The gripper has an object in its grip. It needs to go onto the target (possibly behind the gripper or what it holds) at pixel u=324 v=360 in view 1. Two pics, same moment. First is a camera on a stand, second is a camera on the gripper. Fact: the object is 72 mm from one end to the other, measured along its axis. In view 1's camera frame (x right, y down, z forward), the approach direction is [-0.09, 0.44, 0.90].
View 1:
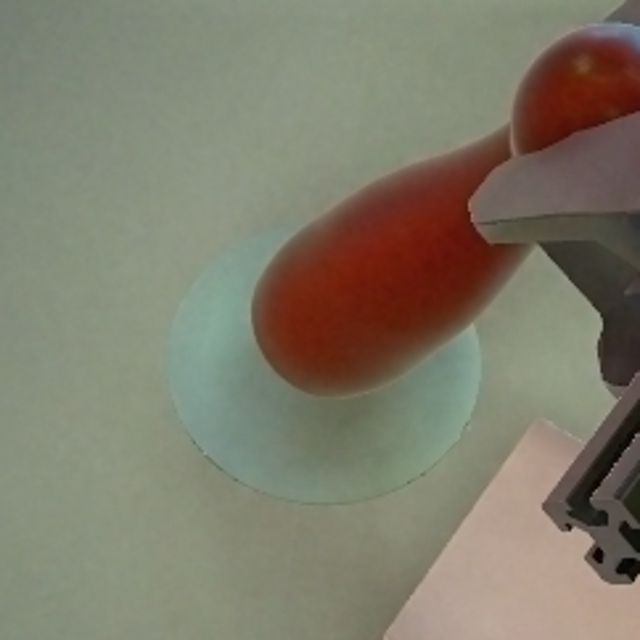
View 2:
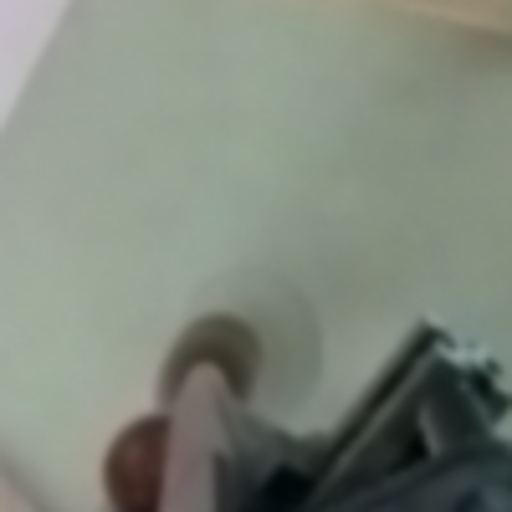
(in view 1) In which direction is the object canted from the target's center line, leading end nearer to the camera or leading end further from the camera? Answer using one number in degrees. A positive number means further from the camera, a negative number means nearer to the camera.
6
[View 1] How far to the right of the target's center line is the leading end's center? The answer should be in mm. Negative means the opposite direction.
-0.6
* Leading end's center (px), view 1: (320, 325)
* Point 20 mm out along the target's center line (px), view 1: (328, 273)
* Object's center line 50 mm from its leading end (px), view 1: (544, 164)
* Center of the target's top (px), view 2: (245, 348)
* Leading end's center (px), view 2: (222, 352)
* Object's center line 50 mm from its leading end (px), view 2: (176, 442)
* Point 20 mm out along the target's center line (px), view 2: (191, 361)
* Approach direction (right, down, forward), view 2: [0.60, -0.04, 0.80]
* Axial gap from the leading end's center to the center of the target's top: 8.0 mm
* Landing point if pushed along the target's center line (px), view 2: (243, 347)
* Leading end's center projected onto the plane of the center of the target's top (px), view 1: (319, 359)
